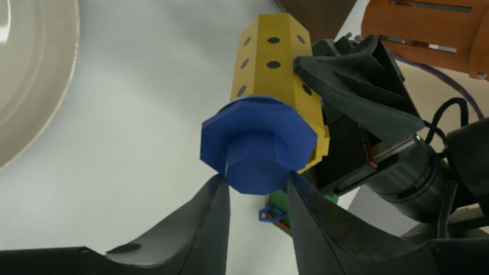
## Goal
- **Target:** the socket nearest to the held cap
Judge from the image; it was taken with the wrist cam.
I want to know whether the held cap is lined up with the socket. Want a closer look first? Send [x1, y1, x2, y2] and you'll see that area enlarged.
[150, 10, 380, 240]
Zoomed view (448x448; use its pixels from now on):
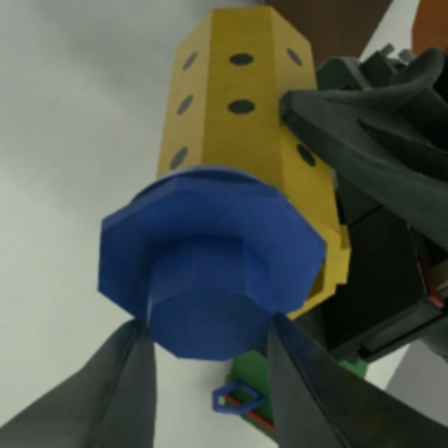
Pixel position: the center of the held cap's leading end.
x=206, y=222
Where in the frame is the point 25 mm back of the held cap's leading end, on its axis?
x=208, y=311
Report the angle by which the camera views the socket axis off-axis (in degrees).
45 degrees
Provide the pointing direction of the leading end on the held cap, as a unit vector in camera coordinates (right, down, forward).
[0.00, -0.75, 0.67]
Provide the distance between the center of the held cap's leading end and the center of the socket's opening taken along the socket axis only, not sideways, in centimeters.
0.31 cm
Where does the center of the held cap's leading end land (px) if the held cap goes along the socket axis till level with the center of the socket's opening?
x=207, y=213
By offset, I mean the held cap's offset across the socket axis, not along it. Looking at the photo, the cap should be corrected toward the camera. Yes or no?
No
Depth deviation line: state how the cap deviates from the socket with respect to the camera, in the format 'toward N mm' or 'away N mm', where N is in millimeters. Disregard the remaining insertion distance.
toward 17.5 mm
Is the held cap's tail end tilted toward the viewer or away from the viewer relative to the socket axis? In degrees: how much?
away, 5 degrees
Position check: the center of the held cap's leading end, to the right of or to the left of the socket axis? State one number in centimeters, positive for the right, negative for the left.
-0.88
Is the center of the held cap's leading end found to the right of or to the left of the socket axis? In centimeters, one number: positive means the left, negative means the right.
0.88
